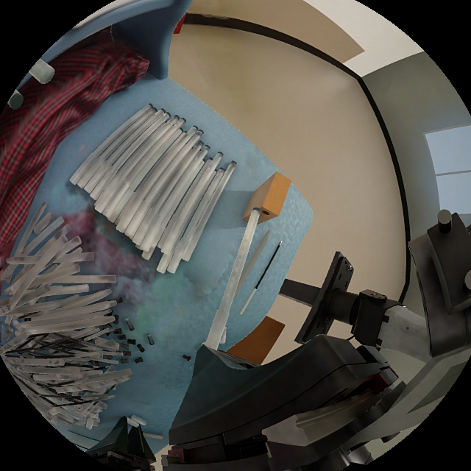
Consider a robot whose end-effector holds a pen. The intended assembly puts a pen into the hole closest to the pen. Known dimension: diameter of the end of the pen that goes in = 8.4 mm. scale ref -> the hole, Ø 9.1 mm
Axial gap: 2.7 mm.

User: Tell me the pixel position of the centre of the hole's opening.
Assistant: (265, 212)

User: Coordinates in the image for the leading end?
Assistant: (256, 209)

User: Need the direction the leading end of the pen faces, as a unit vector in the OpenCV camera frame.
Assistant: [0.30, -0.85, 0.42]

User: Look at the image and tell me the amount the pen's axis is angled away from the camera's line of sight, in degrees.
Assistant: 55.1°

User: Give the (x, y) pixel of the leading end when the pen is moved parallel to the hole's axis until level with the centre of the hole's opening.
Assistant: (257, 207)

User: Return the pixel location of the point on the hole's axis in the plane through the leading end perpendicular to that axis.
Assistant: (264, 214)

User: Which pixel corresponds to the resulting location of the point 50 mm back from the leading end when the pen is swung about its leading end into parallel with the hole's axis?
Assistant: (237, 254)

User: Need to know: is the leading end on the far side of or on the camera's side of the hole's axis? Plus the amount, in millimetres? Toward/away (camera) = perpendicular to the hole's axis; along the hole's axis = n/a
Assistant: Hard to tell from this view: somewhere between 9 mm to the camera's side and 3 mm to the far side. A closer look or another angle would help.

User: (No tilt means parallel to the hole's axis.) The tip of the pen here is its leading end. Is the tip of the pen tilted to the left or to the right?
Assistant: The tip is tilted to the left.

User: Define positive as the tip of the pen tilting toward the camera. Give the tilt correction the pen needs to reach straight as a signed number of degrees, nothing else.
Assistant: 13.2

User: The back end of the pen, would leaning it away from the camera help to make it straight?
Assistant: Yes

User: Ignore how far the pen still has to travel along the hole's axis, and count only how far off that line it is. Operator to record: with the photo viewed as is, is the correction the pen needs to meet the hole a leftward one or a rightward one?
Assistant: Rightward

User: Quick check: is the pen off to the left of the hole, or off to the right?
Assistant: It's off to the left.
